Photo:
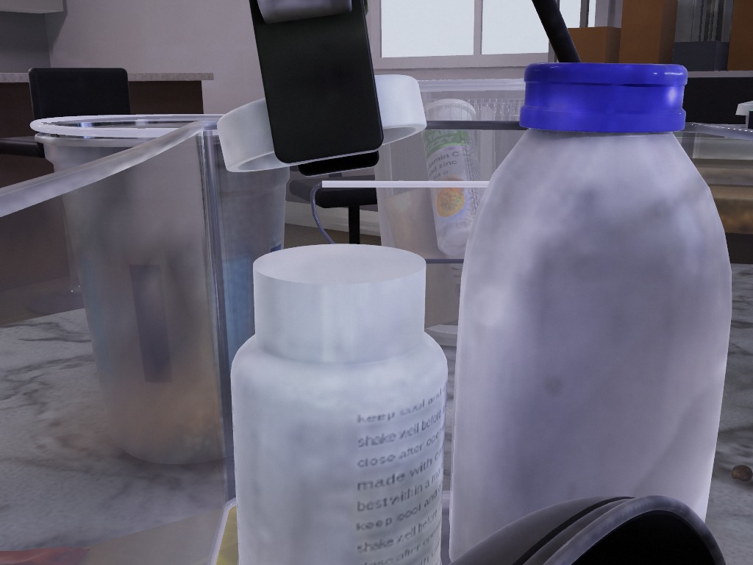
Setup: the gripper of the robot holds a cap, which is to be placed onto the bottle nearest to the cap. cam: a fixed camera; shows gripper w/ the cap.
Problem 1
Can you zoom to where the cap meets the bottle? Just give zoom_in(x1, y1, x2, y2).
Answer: zoom_in(130, 60, 490, 420)
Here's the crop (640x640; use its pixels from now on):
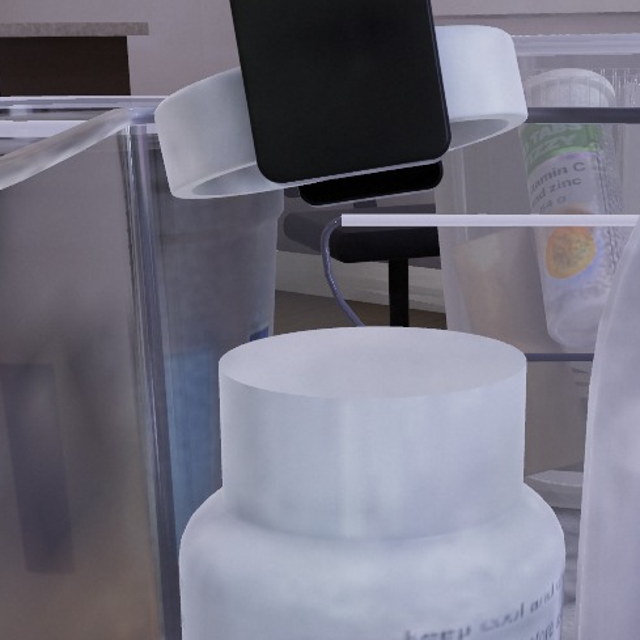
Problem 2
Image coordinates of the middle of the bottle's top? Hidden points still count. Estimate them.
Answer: [373, 357]
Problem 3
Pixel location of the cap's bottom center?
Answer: [351, 159]
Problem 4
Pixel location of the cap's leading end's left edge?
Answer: [173, 197]
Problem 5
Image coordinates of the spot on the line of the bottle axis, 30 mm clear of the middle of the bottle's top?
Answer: [367, 127]
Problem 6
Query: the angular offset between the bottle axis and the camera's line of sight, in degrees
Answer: 77
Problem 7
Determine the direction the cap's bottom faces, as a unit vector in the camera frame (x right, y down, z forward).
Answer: [0.21, 0.97, 0.08]
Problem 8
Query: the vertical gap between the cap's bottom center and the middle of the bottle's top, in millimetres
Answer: 25.9
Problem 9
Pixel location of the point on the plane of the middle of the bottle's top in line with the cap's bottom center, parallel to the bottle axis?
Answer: [356, 354]
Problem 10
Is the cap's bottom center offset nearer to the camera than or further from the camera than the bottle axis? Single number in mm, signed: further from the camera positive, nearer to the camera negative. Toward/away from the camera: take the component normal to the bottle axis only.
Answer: 1.5
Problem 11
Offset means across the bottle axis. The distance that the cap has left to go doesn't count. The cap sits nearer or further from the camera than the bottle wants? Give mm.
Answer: Further, 1.5 mm.
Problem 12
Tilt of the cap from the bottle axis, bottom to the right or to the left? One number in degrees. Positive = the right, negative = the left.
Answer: 11
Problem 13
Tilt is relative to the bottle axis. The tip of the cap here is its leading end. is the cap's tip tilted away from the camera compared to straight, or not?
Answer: no
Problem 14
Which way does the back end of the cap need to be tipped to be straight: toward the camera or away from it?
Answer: The back end needs to be tipped toward the camera.
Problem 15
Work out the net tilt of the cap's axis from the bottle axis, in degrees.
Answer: 15
